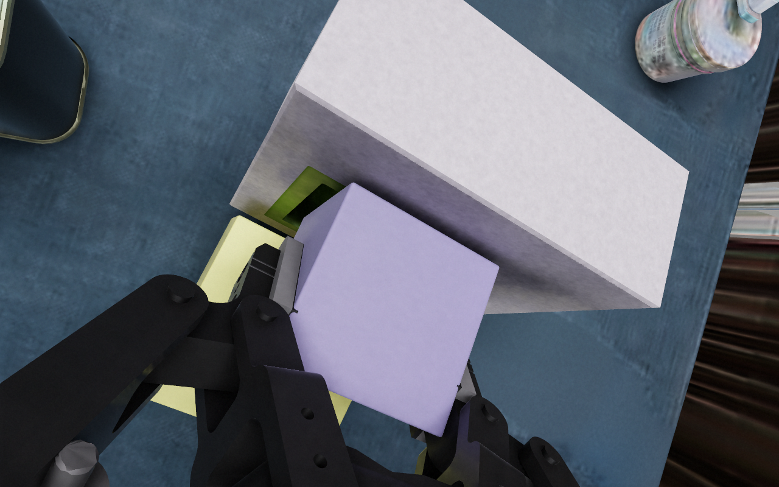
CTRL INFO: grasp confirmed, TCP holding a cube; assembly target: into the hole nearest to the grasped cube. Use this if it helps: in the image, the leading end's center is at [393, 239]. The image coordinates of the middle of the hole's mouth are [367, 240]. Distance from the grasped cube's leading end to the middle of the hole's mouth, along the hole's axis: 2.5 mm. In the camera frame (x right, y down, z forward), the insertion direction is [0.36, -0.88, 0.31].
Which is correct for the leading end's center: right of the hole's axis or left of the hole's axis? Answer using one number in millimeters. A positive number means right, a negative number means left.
7.7
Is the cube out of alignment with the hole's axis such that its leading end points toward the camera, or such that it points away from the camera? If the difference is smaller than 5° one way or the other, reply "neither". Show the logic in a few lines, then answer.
If it were straight, the cube would be seen about 71° from end-on
It's seen about 72° from end-on
Its back end leans 72 - 71 = 1° away from the camera, so its leading end points toward the camera
So: neither
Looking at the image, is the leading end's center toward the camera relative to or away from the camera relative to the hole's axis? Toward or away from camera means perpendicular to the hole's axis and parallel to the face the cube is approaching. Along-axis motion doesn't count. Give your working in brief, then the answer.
Leading end at [393, 239], hole at [367, 240]
Gap along the axis ≈ 2.5 mm
Pushed straight in, it lands at [396, 232]
Its miss has a component of 18.5 px toward the camera
Scale that way ≈ 0.93 px/mm
Offset = 18.5 / 0.93 = 19.9 mm
So: Toward
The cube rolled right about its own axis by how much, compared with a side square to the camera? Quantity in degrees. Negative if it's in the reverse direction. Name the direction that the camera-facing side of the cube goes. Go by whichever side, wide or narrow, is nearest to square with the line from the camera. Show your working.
Across its leading end, its midline runs from [324, 201] to [455, 273]
Square to the camera, that would run from [321, 208] to [465, 269]
So it's rolled about 19° right
So: 19
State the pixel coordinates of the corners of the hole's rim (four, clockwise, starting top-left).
[281, 219], [322, 182], [471, 266], [399, 280]
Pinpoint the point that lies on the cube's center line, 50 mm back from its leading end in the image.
[329, 390]
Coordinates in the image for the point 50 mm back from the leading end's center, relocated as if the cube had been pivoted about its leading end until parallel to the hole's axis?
[330, 391]
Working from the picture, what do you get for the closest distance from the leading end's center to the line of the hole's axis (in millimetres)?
21.4 mm
